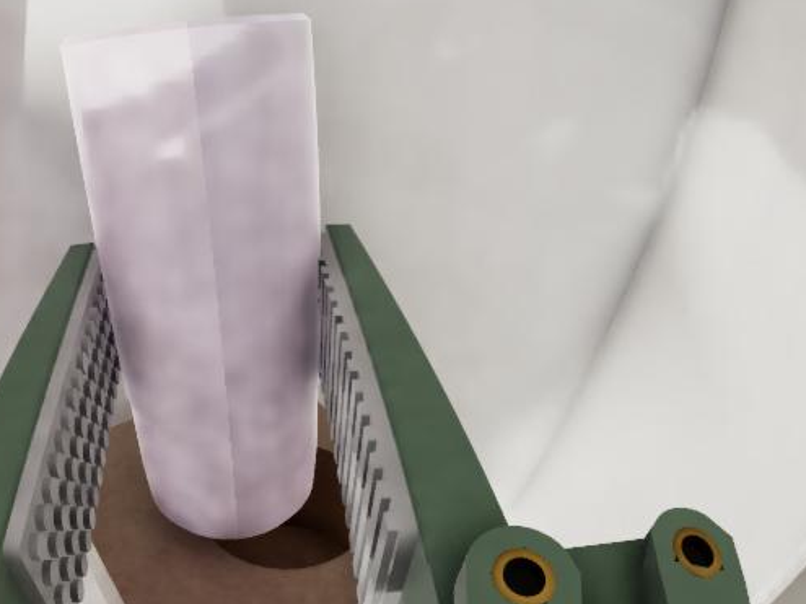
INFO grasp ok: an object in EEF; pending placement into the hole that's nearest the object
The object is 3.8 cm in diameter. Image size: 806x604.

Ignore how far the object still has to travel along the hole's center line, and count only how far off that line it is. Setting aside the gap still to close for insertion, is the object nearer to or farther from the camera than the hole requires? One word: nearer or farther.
farther

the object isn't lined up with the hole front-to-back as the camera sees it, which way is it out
back, away from the camera

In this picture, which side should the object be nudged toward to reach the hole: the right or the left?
It should be nudged toward the right.

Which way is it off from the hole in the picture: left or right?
Left

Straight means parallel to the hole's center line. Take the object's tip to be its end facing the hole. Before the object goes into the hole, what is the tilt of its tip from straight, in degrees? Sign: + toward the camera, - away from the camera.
+2°

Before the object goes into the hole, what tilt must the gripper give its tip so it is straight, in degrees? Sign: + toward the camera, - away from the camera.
-2°

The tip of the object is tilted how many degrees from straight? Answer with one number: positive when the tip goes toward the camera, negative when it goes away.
+2°
